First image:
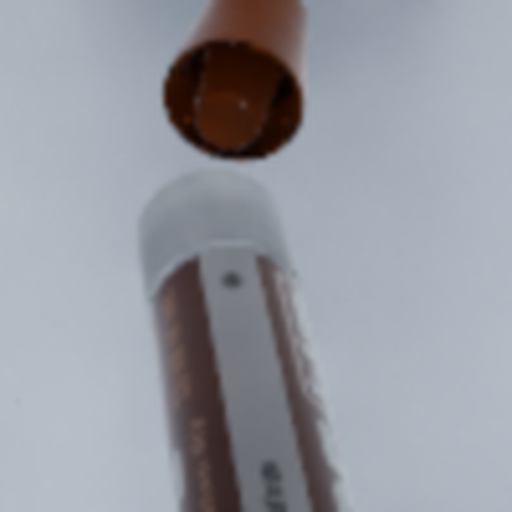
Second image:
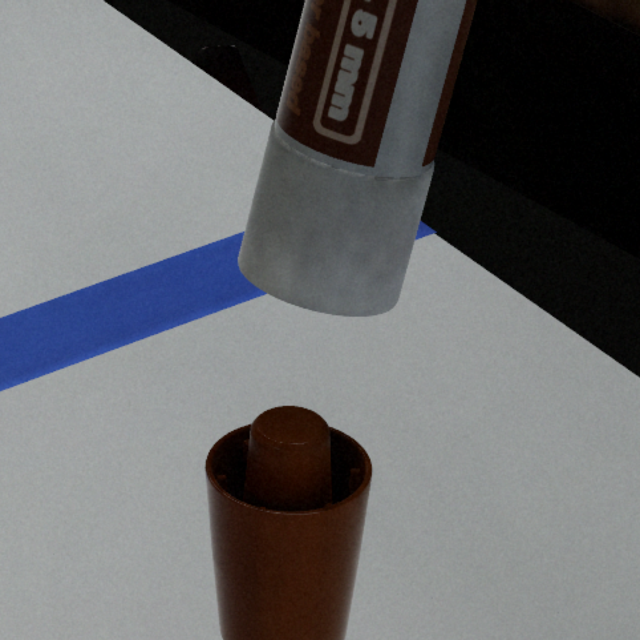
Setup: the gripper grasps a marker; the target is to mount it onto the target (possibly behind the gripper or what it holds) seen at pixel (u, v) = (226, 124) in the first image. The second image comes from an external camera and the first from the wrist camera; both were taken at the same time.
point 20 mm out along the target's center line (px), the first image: [201, 211]

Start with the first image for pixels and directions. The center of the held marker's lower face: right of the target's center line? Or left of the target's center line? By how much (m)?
right, 0.0017 m

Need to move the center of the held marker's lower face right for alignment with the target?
no
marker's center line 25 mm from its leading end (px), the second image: [373, 66]
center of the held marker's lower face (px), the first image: [210, 231]

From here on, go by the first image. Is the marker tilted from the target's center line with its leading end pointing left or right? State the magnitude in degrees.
left, 14 degrees

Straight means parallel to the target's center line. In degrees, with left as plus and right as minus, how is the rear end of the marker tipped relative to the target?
-14°

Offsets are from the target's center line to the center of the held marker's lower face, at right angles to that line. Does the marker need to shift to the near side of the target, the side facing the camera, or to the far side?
near

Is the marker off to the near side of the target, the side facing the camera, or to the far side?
far

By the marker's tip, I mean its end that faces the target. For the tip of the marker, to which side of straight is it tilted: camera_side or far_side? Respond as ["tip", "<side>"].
["tip", "far_side"]

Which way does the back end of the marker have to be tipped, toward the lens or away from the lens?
Away from the lens
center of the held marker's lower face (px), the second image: [317, 281]
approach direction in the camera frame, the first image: [0.26, -0.69, 0.68]
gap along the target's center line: 0.0200 m
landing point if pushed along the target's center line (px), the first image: [235, 143]
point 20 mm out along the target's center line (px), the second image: [295, 271]
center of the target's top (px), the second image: [290, 424]
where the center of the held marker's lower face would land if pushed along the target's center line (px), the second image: [312, 434]

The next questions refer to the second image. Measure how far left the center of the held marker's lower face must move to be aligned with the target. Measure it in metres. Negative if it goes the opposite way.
0.0024

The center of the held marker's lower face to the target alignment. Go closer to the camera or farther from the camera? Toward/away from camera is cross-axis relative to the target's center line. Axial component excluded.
farther
